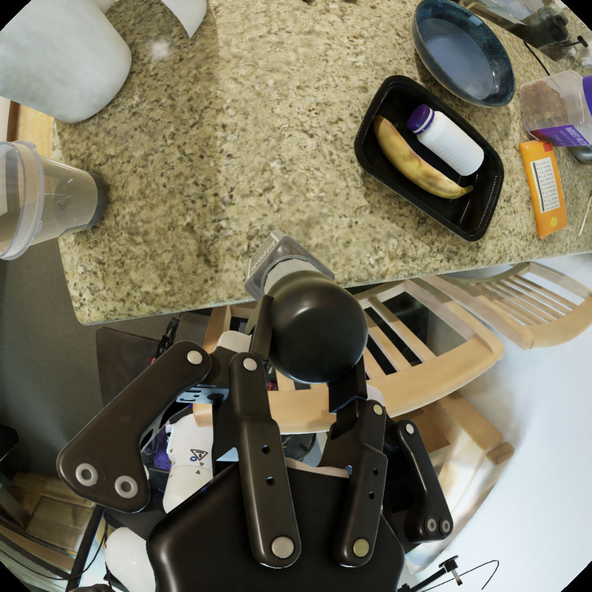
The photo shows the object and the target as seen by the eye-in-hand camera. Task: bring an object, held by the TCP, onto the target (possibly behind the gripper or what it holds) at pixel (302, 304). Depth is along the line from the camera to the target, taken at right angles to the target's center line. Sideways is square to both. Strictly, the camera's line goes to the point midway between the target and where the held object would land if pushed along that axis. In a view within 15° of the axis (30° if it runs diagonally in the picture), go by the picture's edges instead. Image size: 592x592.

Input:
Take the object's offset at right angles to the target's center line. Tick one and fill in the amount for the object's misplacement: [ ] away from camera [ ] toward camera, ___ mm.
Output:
Away from camera, 3 mm
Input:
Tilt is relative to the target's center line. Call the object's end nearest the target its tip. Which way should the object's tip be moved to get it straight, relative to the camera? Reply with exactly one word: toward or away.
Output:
away
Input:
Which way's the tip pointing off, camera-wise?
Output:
Toward the camera.
